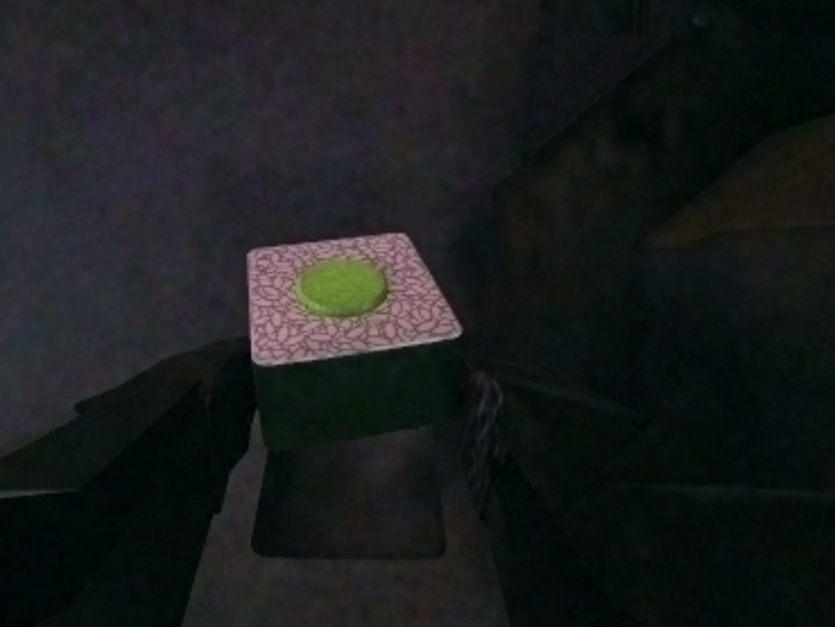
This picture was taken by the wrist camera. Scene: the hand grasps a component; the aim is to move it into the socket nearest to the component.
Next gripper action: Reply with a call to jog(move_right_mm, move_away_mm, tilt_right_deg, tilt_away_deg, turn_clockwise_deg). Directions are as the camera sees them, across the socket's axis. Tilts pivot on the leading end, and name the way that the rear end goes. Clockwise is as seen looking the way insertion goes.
jog(0.3, -3.3, -1, -1, 13)
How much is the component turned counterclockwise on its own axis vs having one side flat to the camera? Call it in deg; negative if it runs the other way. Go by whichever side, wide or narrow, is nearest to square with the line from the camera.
+10
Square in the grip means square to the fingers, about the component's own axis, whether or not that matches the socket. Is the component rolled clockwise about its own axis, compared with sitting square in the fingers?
No
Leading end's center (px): [345, 366]
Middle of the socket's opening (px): [351, 464]
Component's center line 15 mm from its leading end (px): [344, 311]
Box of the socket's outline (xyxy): [247, 395, 450, 559]
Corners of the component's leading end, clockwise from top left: [256, 323], [402, 302], [459, 421], [263, 458]
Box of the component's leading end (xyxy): [256, 302, 459, 458]
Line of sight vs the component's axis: 46°
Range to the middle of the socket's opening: 13.4 cm
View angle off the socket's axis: 35°
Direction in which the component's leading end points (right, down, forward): [0.01, 0.89, 0.47]
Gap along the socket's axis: 29 mm
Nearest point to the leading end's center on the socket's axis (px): [347, 377]
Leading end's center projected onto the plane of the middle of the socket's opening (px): [349, 452]
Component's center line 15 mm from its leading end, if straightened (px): [343, 312]
